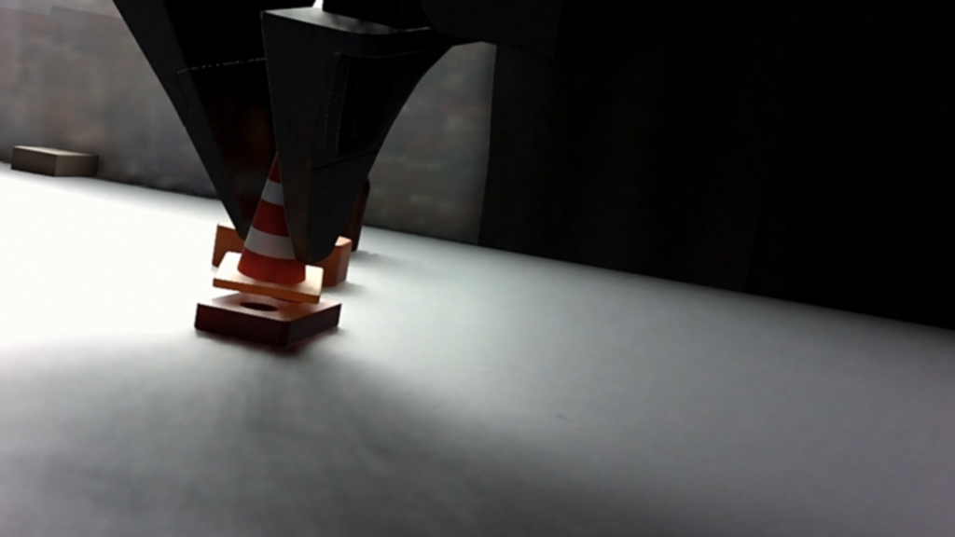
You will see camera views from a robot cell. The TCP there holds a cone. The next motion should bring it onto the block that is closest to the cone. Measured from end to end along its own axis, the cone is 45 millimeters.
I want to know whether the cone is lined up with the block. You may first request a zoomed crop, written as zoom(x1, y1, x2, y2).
zoom(100, 120, 370, 390)
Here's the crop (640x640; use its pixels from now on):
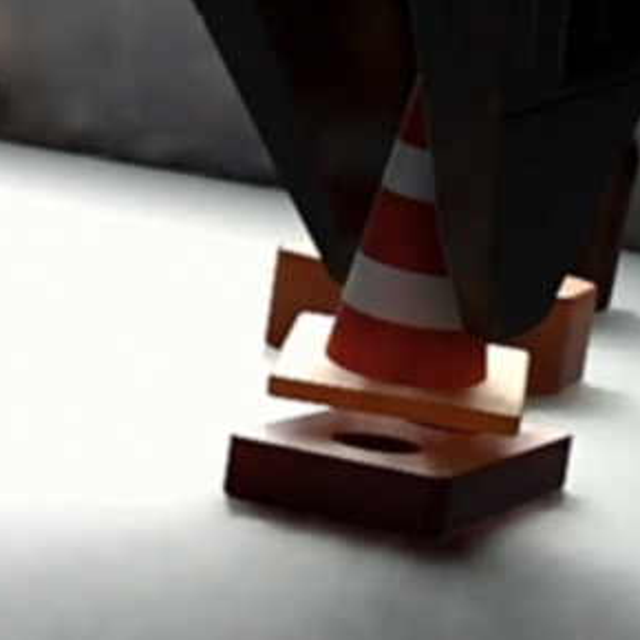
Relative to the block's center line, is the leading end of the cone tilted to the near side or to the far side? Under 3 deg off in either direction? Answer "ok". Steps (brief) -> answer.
If it were straight, the cone would be seen about 81° from end-on
It's seen about 73° from end-on
Its upper end leans 81 - 73 = 8° to the near side, so its leading end points to the far side
=> Far side
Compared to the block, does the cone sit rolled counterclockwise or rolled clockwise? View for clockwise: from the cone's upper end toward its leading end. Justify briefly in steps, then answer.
Across its leading end, its midline runs from [281, 362] to [522, 404]
Matched to the block, that would run from [293, 353] to [514, 414]
So it's rolled about 19° counterclockwise
=> Counterclockwise
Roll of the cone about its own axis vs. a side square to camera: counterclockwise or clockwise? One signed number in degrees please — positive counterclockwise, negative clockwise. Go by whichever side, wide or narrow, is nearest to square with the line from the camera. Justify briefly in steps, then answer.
Across its leading end, its midline runs from [281, 362] to [522, 404]
Square to the camera, that would run from [280, 364] to [522, 402]
So it's rolled about 2° clockwise
=> -2
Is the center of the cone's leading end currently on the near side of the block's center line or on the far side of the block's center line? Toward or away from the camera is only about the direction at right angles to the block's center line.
Far side
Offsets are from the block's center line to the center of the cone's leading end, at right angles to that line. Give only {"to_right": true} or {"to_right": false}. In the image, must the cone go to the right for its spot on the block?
{"to_right": true}
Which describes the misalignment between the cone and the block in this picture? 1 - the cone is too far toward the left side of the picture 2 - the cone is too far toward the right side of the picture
1
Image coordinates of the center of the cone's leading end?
[403, 383]
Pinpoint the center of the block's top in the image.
[413, 432]
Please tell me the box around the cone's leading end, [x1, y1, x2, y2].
[263, 331, 526, 440]
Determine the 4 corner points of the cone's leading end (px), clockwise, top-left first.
[297, 331], [526, 371], [518, 440], [263, 397]
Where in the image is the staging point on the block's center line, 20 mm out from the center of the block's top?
[439, 260]
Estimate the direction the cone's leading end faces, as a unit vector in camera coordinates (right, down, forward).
[-0.21, 0.95, 0.24]
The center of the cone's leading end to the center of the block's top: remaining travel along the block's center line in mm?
4.6 mm
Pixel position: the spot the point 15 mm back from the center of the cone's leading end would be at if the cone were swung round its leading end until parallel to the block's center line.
[422, 257]
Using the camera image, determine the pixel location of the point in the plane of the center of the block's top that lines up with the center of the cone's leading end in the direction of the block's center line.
[397, 421]
